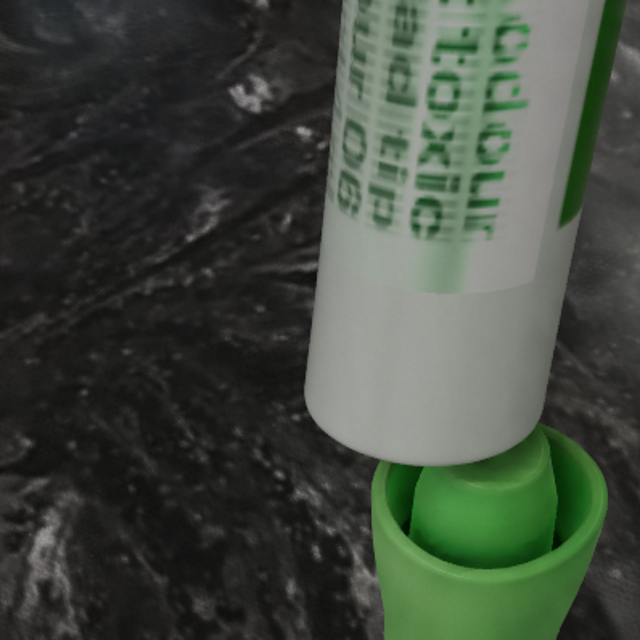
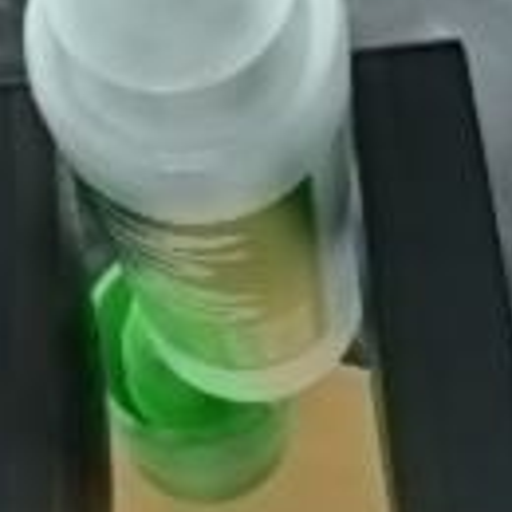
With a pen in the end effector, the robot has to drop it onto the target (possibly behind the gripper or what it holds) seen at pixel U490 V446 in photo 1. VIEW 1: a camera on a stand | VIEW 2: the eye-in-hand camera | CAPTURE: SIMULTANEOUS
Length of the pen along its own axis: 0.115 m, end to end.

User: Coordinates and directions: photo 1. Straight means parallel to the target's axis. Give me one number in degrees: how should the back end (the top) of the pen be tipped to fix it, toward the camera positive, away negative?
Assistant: +11°
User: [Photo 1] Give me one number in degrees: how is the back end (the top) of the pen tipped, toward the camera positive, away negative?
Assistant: -11°
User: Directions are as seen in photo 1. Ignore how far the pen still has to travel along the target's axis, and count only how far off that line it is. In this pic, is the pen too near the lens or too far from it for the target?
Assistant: Too far
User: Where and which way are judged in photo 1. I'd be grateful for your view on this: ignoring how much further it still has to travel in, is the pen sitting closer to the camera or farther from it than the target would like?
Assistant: farther
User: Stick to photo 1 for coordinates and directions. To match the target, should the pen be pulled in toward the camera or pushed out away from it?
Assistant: Pulled in
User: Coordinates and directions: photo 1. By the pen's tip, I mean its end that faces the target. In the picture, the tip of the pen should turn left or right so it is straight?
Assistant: right
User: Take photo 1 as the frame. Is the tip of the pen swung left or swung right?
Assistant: It's swung left.
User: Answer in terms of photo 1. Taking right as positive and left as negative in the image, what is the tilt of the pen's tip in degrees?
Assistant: -4°
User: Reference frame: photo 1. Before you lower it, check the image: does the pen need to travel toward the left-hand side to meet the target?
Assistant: No
